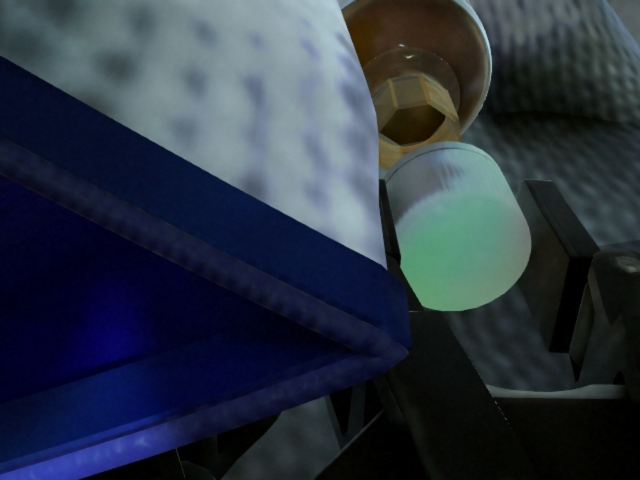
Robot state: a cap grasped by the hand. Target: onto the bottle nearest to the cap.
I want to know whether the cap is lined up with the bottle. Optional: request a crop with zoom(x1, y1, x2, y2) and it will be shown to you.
zoom(290, 40, 570, 320)
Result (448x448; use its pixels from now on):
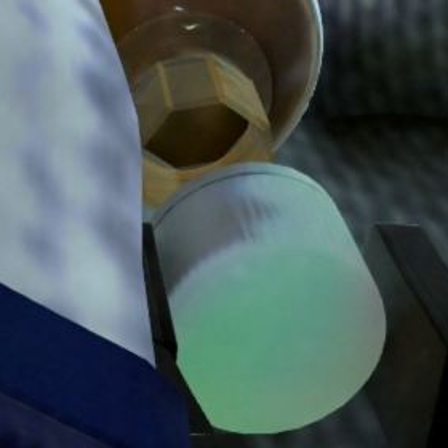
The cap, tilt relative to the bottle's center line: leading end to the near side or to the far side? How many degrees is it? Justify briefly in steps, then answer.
If it were straight, the cap would be seen about 30° from end-on
It's seen about 33° from end-on
Its rear end leans 33 - 30 = 3° to the far side, so its leading end points to the near side
Final answer: 3° to the near side
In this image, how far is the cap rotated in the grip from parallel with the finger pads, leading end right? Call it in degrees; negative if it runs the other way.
0
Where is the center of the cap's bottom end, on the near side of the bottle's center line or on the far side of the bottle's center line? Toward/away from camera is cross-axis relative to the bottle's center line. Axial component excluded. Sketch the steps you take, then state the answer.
Leading end at (240, 254), bottle at (203, 163)
Gap along the axis ≈ 38.2 mm
Pushed straight on, it lands at (211, 149)
Its miss has a component of 11.7 px to the near side
Scale that way ≈ 5.22 px/mm
Offset = 11.7 / 5.22 = 2.2 mm
Final answer: near side
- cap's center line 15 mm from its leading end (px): (254, 313)
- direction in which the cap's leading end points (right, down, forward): [0.00, -0.58, 0.82]
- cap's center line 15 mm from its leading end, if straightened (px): (254, 307)
